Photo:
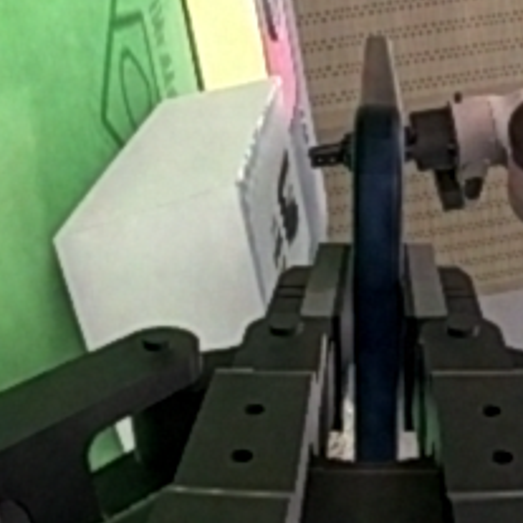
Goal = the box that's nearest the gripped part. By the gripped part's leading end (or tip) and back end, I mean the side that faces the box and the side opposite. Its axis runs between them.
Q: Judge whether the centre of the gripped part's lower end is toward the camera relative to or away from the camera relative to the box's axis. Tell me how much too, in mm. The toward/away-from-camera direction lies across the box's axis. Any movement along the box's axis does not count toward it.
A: Can't tell exactly from this view: somewhere between 24.0 mm toward and 3.0 mm away. I'd look again from closer, or from another side.
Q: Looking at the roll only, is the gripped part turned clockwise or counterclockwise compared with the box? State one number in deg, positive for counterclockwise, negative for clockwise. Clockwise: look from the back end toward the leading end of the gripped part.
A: -2
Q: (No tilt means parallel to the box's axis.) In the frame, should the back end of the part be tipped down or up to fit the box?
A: up
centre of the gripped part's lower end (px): (360, 205)
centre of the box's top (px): (285, 217)
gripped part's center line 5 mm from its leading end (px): (378, 205)
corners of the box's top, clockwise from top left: (279, 73), (310, 238), (298, 436), (238, 178)
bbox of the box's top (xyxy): [238, 73, 310, 436]
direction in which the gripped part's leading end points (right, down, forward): [-1.00, -0.01, -0.02]
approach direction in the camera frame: [-0.99, 0.16, -0.03]
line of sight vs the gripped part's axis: 89 degrees
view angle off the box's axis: 83 degrees
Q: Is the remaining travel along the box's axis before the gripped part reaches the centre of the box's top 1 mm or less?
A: no
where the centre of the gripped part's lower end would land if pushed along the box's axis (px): (283, 217)
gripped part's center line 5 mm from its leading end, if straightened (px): (378, 202)
